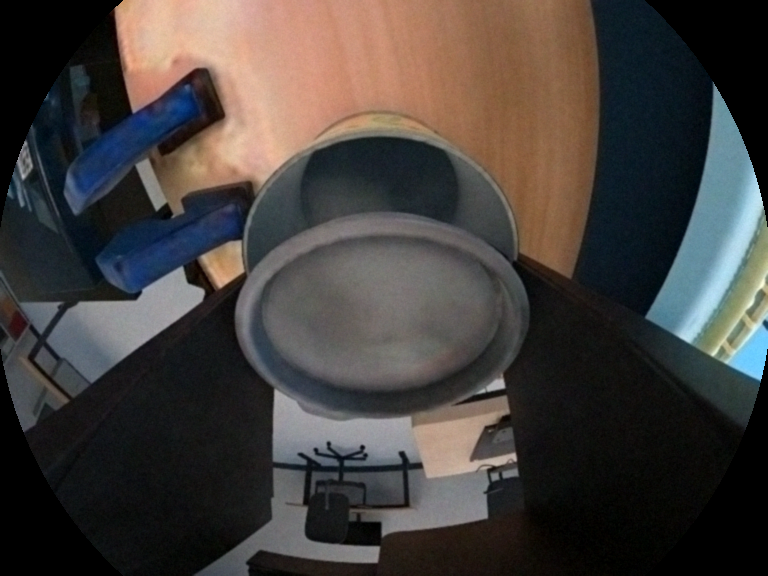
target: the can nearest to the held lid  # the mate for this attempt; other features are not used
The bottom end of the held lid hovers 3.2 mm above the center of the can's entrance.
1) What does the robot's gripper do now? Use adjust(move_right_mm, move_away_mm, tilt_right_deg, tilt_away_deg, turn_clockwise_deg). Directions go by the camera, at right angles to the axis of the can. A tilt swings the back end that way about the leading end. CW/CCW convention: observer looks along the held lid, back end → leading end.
adjust(-0.1, -11.9, -1, 1, 0)

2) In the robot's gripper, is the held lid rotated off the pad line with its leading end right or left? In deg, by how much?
Right, 0.5°

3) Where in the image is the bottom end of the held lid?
[382, 328]

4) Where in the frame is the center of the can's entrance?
[381, 281]

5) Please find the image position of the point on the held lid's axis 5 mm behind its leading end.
[383, 344]

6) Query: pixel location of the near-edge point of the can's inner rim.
[378, 135]

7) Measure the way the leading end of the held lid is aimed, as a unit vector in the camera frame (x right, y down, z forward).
[-0.03, -0.63, 0.78]

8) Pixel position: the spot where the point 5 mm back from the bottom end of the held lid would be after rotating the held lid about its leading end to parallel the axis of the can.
[382, 344]

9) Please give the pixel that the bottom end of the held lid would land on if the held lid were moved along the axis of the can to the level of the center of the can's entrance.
[382, 318]

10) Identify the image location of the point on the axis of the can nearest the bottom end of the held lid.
[381, 290]
